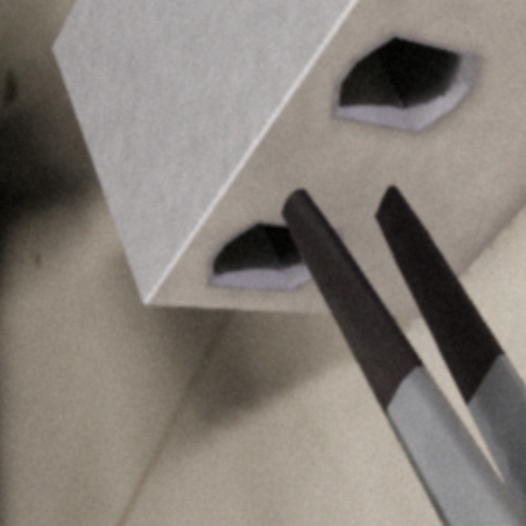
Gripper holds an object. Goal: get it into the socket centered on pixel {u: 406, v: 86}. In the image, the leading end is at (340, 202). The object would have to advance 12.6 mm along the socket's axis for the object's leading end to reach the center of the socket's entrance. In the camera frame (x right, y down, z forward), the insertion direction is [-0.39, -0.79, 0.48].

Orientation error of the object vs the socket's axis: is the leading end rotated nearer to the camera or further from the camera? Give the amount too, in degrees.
Further, 4 degrees

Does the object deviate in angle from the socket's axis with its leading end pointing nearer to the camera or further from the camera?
Further

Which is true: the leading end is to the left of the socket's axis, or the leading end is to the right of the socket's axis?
Left

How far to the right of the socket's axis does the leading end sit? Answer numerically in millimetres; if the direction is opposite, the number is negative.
-14.3

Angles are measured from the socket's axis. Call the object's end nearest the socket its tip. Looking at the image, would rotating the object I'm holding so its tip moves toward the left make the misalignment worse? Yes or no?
Yes

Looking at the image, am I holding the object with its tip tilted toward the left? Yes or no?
Yes

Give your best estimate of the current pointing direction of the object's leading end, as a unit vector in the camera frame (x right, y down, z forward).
[-0.43, -0.73, 0.53]

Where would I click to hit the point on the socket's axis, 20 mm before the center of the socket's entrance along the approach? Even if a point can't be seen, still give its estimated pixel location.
(469, 200)

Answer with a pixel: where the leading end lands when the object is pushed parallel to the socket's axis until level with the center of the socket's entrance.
(306, 130)
